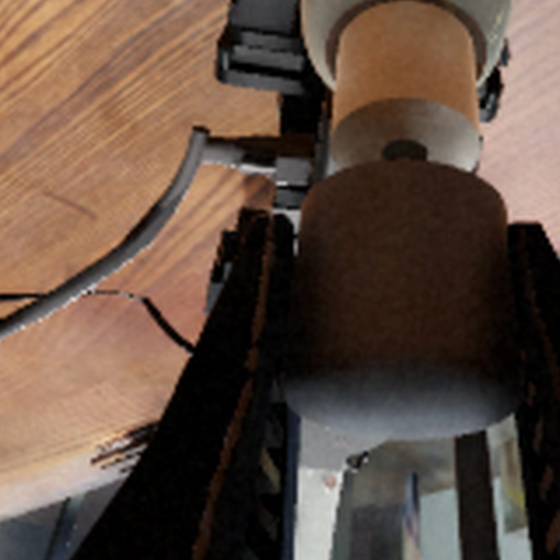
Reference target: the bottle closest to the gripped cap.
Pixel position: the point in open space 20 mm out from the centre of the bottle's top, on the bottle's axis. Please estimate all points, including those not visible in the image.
(404, 260)
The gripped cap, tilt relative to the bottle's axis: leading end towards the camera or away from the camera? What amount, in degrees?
towards, 3 degrees
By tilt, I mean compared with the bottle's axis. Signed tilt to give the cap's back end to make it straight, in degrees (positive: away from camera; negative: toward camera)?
-3°
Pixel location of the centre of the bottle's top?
(405, 154)
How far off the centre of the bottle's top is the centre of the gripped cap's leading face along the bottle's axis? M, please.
0.0134 m
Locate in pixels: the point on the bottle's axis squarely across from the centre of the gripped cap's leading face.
(404, 222)
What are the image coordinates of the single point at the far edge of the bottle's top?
(404, 199)
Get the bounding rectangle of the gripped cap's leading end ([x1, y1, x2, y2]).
[300, 159, 507, 268]
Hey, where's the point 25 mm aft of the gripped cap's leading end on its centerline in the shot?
(402, 395)
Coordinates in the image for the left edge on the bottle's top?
(328, 153)
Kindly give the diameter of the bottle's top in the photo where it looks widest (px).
151 px
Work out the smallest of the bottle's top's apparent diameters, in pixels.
96 px
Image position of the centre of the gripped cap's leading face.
(403, 219)
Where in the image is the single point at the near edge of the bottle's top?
(405, 101)
